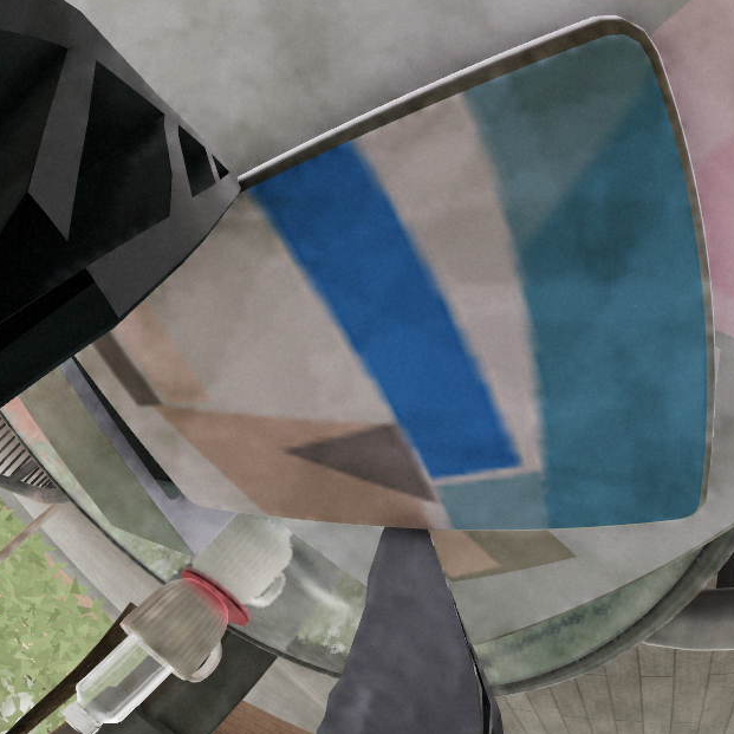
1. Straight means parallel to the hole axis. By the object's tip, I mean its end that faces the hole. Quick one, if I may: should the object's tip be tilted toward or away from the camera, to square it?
Away

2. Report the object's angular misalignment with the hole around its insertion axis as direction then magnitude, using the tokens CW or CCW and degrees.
CCW 6

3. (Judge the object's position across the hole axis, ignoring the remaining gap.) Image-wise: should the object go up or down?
Up

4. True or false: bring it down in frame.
False
